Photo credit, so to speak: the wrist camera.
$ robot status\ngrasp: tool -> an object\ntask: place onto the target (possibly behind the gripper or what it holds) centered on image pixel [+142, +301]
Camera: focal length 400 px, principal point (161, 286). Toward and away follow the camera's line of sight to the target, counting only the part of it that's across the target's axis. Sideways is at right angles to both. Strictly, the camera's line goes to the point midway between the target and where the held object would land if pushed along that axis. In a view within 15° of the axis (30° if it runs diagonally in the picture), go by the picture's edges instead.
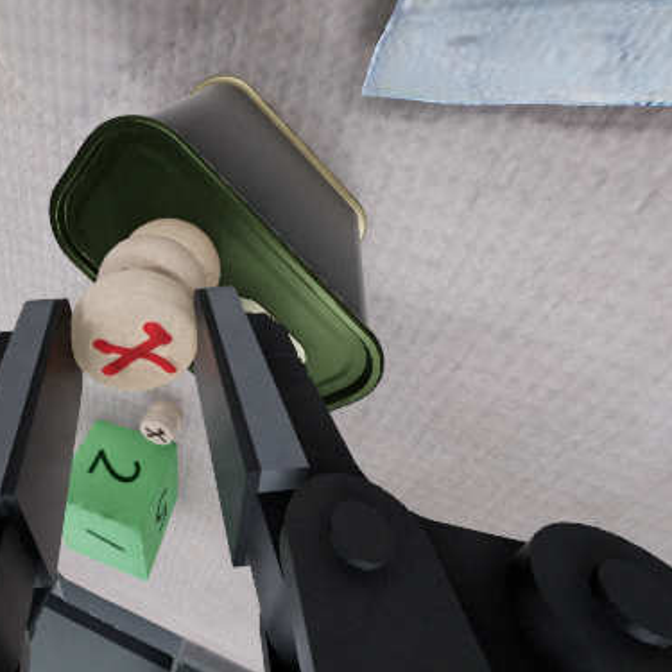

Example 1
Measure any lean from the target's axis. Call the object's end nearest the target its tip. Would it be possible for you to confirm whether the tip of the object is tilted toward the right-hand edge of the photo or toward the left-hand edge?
It is tilted toward the left-hand edge.

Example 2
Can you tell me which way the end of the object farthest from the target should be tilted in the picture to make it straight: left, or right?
Left

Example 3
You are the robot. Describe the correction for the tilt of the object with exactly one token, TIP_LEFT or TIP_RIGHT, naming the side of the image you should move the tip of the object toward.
TIP_RIGHT
